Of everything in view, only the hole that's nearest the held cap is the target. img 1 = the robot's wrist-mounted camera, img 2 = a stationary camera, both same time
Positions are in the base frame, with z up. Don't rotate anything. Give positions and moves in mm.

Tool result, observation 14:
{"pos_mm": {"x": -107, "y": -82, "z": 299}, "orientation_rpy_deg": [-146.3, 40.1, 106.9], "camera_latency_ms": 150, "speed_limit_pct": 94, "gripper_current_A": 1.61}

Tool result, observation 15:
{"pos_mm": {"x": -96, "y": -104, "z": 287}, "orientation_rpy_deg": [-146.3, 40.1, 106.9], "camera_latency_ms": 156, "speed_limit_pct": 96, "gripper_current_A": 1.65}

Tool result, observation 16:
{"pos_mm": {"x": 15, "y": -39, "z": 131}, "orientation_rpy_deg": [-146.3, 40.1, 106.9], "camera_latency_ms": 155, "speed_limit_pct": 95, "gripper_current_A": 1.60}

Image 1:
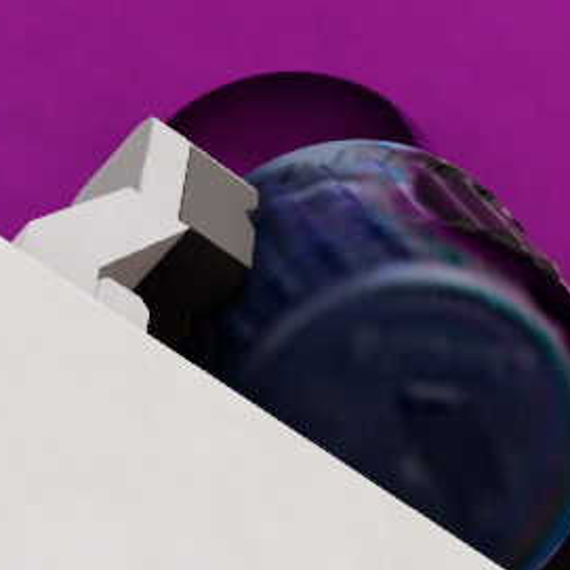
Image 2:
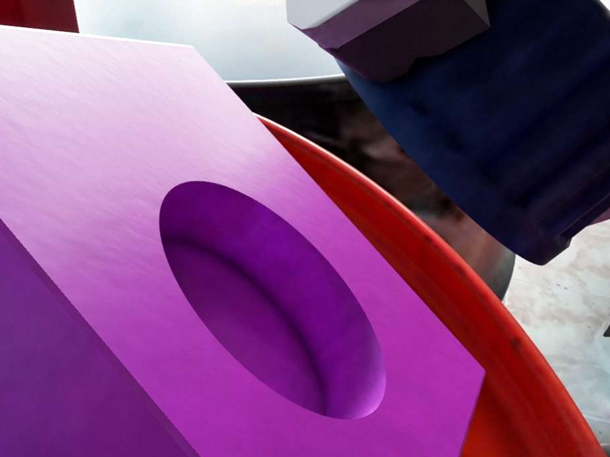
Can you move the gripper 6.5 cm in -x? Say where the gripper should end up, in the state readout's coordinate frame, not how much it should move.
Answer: {"x": -50, "y": -39, "z": 131}

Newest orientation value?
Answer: [-146.3, 40.1, 106.9]
